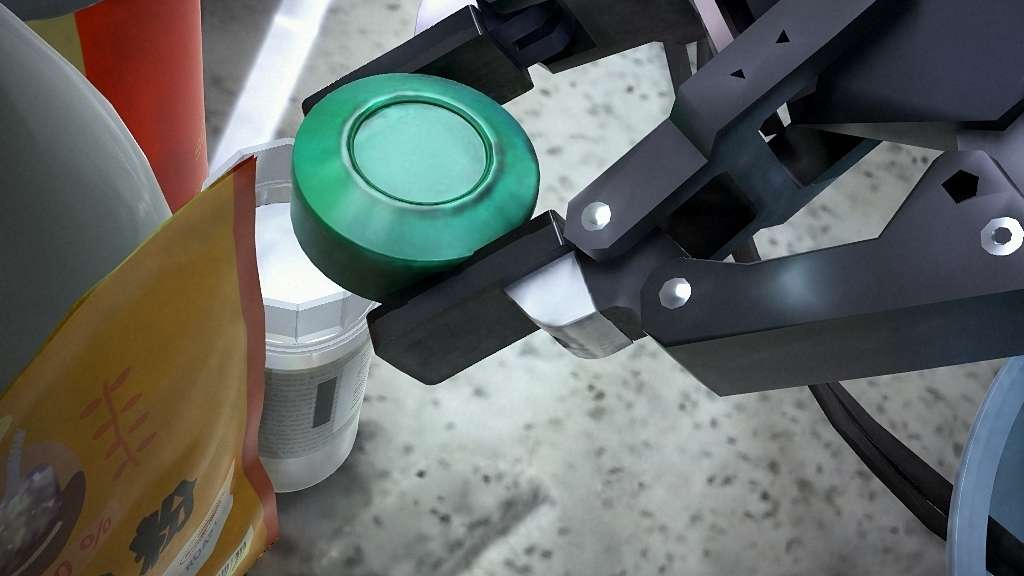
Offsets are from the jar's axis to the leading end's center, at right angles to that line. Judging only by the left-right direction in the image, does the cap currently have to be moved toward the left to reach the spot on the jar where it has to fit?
Yes

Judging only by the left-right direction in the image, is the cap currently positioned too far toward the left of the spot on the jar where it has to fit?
No

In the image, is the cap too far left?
No

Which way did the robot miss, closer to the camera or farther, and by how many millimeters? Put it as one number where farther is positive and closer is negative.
-2.3 mm

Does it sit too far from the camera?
No.

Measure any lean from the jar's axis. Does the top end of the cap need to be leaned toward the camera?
Yes
